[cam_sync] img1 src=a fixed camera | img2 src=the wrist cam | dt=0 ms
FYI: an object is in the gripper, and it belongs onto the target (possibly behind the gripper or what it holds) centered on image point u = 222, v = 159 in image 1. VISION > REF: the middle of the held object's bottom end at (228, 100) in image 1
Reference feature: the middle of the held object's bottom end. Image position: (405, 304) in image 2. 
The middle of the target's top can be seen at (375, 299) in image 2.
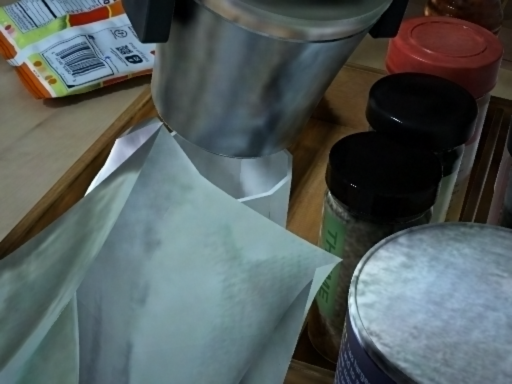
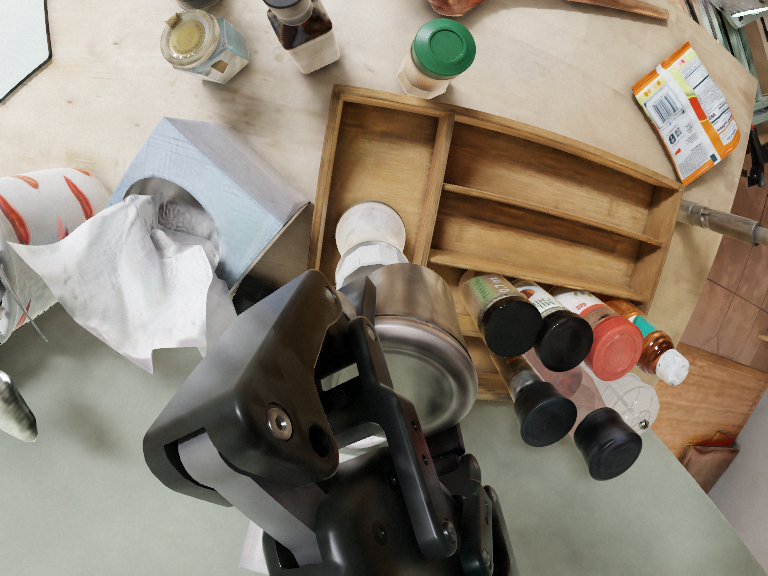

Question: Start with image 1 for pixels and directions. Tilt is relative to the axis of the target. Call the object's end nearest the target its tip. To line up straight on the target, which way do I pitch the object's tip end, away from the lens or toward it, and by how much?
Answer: Toward the lens, 12°
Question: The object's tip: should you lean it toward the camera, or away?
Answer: toward
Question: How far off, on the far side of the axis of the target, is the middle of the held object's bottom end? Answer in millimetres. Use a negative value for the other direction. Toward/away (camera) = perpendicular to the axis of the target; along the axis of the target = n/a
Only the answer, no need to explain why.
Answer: +15.1
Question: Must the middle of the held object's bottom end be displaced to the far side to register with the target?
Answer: no
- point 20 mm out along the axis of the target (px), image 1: (226, 102)
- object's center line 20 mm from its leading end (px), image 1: (245, 52)
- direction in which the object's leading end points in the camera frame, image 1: [-0.26, 0.64, 0.72]
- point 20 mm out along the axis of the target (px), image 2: (376, 315)
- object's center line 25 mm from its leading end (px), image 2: (401, 335)
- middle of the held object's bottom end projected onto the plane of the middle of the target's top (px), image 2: (403, 296)
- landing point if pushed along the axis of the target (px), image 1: (226, 132)
